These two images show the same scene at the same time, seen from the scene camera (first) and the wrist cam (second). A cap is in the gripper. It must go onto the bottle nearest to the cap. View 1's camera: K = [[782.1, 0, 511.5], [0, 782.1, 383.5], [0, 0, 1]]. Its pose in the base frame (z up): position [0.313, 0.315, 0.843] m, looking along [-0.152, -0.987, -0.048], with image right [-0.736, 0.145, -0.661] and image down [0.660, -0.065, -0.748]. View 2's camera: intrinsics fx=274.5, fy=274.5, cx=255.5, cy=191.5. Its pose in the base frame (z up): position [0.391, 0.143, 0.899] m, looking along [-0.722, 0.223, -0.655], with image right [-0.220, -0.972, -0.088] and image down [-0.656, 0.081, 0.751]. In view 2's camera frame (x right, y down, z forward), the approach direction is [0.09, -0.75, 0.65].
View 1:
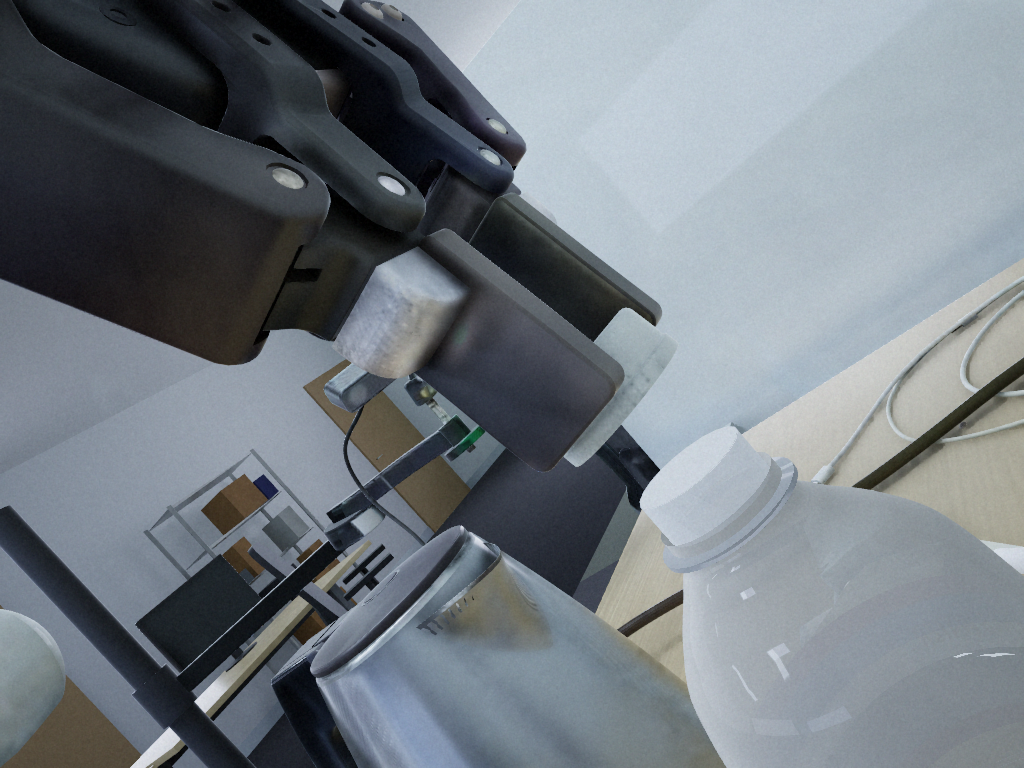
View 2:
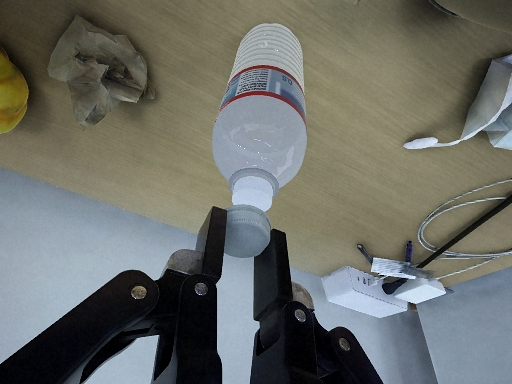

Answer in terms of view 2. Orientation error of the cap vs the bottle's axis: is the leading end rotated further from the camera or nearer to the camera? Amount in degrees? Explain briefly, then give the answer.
Leading end at (243, 224)
10 mm back along its center line: (242, 239)
If it were straight, that would be at (240, 241)
The difference has a component of 1.9 px nearer to the camera
At about 1.07 px/mm, that's 1.9 / 1.07 = 1.8 mm
Its back end leans asin(1.8 / 10) = 10° that way, so its leading end points further from the camera
So: further, 10°
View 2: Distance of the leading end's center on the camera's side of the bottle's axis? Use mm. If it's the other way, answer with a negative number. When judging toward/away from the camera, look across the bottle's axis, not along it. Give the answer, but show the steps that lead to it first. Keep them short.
View 2: leading end at (243, 224), bottle at (251, 201)
View 1: leading end at (627, 405), bottle at (686, 466)
Let g be the gap along the axis, d the offset away from view 2's camera, and s the offset to the right in view 2
s ≈ -2.9 mm
In view 2 it looks 12.0 mm out along the axis: 0.78 g + 0.63 d + 0.01 s = 12.0
In view 1 it looks -0.8 mm across the axis (right is positive): 1.0 d + 0.07 s = -0.8
Solving: g = 15.9 mm, d = -0.6 mm
So: +0.6
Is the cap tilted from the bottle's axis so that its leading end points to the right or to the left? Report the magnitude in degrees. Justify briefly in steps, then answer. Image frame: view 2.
Leading end at (243, 224)
10 mm back along its center line: (242, 239)
If it were straight, that would be at (240, 241)
The difference has a component of 1.2 px to the right
At about 2.06 px/mm, that's 1.2 / 2.06 = 0.6 mm
Its back end leans asin(0.6 / 10) = 3° that way, so its leading end points to the left
So: left, 3°
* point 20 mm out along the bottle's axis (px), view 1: (614, 383)
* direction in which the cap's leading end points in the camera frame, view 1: [0.77, 0.63, -0.04]
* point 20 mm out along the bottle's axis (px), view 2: (247, 232)
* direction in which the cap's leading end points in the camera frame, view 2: [0.01, -0.63, 0.77]
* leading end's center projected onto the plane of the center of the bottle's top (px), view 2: (246, 200)
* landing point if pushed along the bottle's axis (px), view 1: (686, 472)
